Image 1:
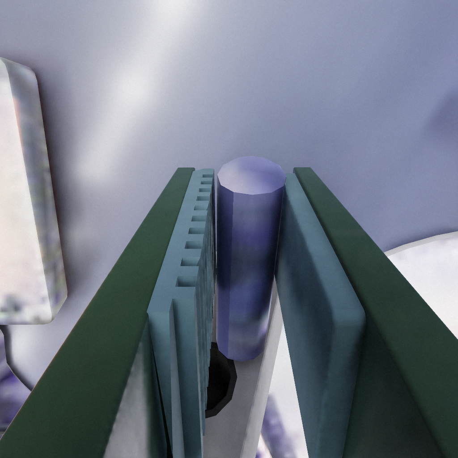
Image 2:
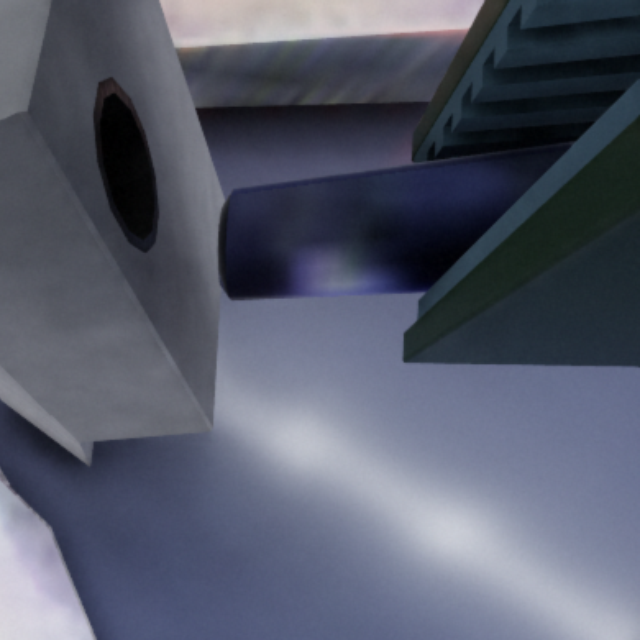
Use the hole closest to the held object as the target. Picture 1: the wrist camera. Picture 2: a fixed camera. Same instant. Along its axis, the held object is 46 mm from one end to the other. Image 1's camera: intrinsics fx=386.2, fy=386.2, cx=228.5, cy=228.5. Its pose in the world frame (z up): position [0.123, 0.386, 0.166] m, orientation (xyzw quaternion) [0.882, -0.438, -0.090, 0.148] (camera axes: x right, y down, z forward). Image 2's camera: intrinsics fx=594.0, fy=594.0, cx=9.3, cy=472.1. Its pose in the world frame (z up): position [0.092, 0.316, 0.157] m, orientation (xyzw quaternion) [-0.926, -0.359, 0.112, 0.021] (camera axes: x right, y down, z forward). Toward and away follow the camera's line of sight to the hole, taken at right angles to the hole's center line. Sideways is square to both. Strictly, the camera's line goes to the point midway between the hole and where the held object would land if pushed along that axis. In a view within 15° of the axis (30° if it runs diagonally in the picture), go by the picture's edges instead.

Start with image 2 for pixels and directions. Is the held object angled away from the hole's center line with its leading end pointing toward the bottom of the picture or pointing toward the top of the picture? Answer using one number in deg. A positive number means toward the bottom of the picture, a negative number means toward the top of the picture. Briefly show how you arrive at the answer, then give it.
Leading end at [222, 247]
20 mm back along its center line: [423, 230]
If it were straight, that would be at [426, 197]
The difference has a component of 33.5 px toward the bottom of the picture
At about 10.18 px/mm, that's 33.5 / 10.18 = 3.3 mm
Its tail end leans asin(3.3 / 20) = 9° that way, so its leading end points toward the top of the picture
Final answer: -9
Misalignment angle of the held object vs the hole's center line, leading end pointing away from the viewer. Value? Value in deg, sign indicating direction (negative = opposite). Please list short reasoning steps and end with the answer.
If it were straight, the held object would be seen about 79° from end-on
It's seen about 83° from end-on
Its tail end leans 83 - 79 = 4° away from the viewer, so its leading end points toward the viewer
Final answer: -4
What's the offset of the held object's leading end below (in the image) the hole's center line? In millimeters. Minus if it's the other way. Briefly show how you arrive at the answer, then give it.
Leading end at [222, 247], hole at [130, 170]
Gap along the axis ≈ 10.5 mm
Pushed straight in, it lands at [139, 267]
Its miss has a component of 96.8 px toward the bottom of the picture
Scale that way ≈ 8.31 px/mm
Offset = 96.8 / 8.31 = 11.6 mm
Final answer: +11.6
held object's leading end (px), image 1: [241, 342]
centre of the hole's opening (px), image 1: [198, 377]
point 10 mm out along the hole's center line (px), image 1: [192, 357]
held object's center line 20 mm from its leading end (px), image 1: [244, 280]
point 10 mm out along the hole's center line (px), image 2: [210, 142]
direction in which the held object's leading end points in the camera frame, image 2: [-0.90, -0.08, 0.43]
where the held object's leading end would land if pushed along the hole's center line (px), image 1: [244, 364]
